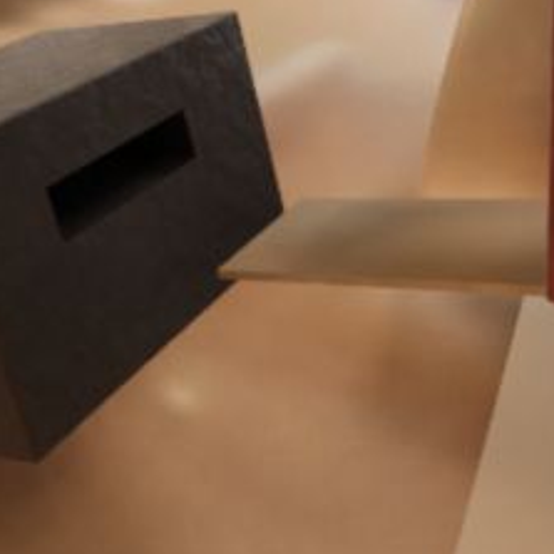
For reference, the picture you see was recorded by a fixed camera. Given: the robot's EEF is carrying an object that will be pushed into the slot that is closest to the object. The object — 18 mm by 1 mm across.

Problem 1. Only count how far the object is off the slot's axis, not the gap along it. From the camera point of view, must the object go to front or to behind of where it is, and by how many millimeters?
To front, 7.9 mm
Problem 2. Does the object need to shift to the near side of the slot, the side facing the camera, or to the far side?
near
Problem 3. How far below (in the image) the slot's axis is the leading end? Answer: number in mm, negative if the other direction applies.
7.1
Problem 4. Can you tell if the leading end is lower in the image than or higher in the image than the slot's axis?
lower
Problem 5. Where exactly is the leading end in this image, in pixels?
x=263, y=235
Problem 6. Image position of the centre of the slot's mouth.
x=128, y=170
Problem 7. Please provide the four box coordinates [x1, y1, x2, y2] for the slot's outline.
[45, 109, 195, 244]
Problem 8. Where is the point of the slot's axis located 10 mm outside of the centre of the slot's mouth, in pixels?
x=200, y=170
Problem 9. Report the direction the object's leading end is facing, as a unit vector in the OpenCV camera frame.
[-0.89, 0.03, 0.46]
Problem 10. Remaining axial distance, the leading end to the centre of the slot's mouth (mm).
12.8 mm
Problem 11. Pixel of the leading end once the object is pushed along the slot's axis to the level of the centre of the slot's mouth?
x=172, y=233
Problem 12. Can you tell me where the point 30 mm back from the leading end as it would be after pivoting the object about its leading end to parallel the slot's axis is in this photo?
x=520, y=241
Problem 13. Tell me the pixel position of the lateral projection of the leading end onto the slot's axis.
x=222, y=169
